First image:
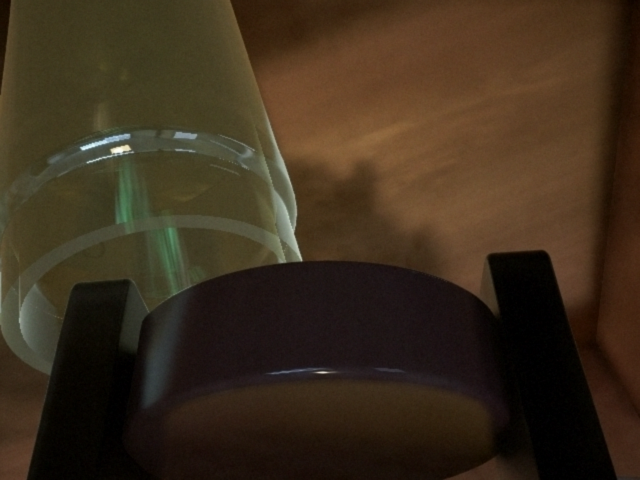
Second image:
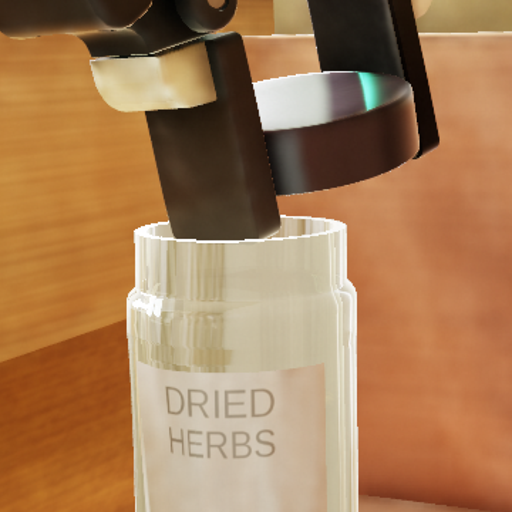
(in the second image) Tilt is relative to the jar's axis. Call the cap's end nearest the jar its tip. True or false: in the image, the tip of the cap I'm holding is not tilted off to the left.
True

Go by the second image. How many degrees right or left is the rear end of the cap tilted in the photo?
6° left.

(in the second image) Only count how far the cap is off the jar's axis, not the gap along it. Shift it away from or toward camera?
Toward

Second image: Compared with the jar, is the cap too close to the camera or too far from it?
Too far

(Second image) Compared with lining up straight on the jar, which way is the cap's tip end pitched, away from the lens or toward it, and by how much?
Away from the lens, 11°

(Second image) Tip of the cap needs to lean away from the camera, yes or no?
No

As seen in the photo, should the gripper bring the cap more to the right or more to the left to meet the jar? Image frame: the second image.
It should bring it more to the left.
